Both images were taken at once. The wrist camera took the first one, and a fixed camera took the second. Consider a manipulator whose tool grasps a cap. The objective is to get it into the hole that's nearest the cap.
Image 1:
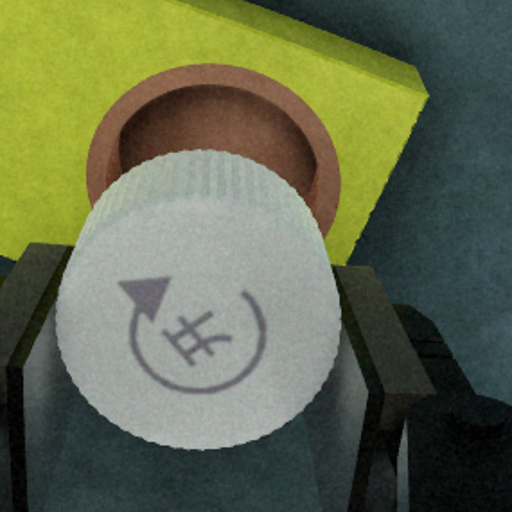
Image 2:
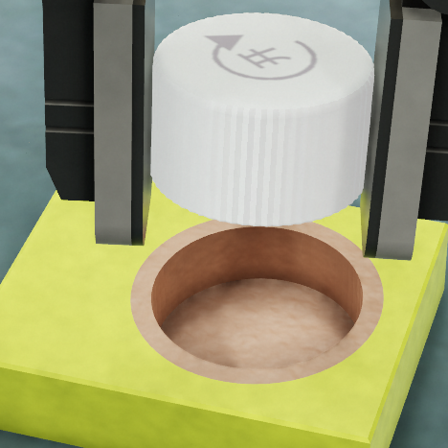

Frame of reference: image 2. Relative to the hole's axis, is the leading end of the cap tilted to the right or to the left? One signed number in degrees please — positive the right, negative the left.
-4
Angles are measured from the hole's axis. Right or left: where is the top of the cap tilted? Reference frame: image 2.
right
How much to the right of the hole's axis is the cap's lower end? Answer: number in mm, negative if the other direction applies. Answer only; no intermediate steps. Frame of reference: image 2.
0.5
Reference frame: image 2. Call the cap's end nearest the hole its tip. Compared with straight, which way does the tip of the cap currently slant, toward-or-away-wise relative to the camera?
Toward the camera
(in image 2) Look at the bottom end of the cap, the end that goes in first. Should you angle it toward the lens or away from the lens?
away
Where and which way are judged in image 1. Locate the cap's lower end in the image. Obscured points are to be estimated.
(201, 269)
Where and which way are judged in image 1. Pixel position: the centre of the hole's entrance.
(212, 186)
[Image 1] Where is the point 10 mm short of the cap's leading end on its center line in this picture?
(199, 302)
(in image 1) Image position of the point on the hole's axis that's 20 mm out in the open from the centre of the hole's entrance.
(199, 252)
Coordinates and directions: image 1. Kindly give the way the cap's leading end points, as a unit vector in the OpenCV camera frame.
[-0.02, -0.32, 0.95]
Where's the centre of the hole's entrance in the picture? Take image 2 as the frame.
(257, 295)
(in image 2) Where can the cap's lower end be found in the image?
(258, 172)
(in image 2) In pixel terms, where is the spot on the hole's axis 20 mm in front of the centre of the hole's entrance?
(255, 194)
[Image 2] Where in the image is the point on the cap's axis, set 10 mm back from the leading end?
(261, 110)
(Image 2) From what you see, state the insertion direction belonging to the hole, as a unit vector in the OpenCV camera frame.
[0.01, 0.72, 0.70]
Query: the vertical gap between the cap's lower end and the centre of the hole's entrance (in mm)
24.1 mm
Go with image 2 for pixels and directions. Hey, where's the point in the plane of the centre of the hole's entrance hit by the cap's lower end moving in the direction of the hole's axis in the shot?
(260, 295)
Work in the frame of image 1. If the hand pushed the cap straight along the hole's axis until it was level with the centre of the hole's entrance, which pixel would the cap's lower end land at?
(215, 186)
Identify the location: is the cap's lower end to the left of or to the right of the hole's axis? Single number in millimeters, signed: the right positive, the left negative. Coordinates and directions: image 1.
0.5
